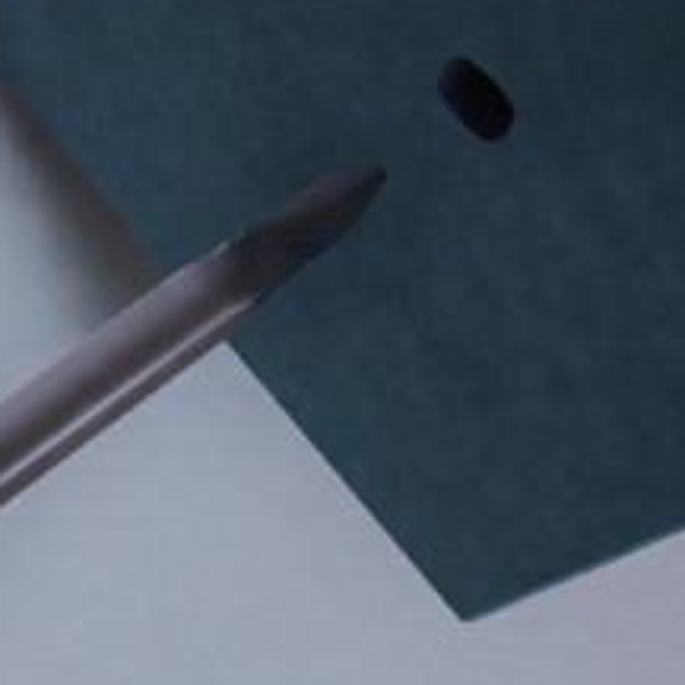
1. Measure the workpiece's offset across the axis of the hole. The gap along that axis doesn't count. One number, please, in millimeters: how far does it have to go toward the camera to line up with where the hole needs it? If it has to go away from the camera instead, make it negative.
+4 mm

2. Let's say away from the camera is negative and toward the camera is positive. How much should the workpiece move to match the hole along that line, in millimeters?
+4 mm

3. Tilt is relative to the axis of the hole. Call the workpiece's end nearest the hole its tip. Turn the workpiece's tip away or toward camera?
away

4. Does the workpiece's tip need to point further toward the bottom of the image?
No

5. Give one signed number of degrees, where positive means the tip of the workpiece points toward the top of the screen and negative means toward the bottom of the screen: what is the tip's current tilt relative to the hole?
-2

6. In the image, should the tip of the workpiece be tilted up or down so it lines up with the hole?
up
